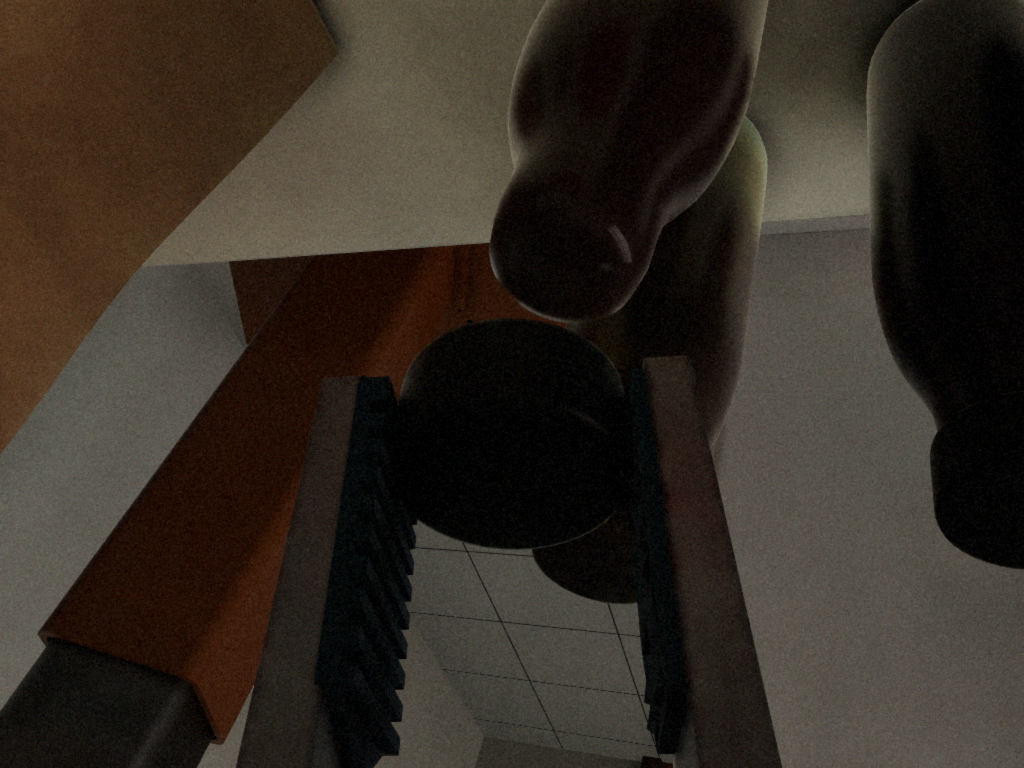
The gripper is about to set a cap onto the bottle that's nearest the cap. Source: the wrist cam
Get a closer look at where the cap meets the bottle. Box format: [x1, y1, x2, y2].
[320, 150, 750, 580]
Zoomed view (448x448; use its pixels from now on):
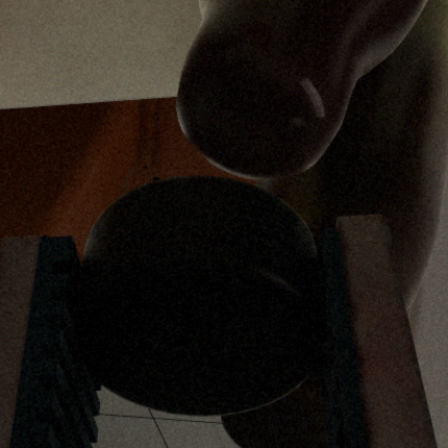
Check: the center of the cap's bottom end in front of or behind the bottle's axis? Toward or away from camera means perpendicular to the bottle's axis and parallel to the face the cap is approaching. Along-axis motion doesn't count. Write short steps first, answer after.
Leading end at (201, 261), bottle at (249, 127)
Gap along the axis ≈ 26.9 mm
Pushed straight on, it lands at (247, 141)
Its miss has a component of 13.5 px away from the viewer
Scale that way ≈ 4.99 px/mm
Offset = 13.5 / 4.99 = 2.7 mm
Answer: behind
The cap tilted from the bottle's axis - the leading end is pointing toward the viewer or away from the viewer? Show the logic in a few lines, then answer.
Leading end at (201, 261)
10 mm back along its center line: (198, 317)
If it were straight, that would be at (180, 315)
The difference has a component of 3.3 px toward the viewer
At about 4.82 px/mm, that's 3.3 / 4.82 = 0.7 mm
Its rear end leans asin(0.7 / 10) = 4° that way, so its leading end points away from the viewer
Answer: away
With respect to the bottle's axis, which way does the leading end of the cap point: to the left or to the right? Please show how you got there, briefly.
Leading end at (201, 261)
10 mm back along its center line: (198, 317)
If it were straight, that would be at (180, 315)
The difference has a component of 17.9 px to the right
At about 7.8 px/mm, that's 17.9 / 7.8 = 2.3 mm
Its rear end leans asin(2.3 / 10) = 13° that way, so its leading end points to the left
Answer: left
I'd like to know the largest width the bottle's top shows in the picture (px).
138
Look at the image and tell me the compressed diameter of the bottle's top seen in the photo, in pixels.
107
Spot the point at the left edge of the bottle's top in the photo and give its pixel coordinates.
(184, 102)
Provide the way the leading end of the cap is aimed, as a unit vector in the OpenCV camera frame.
[0.03, -0.70, 0.71]
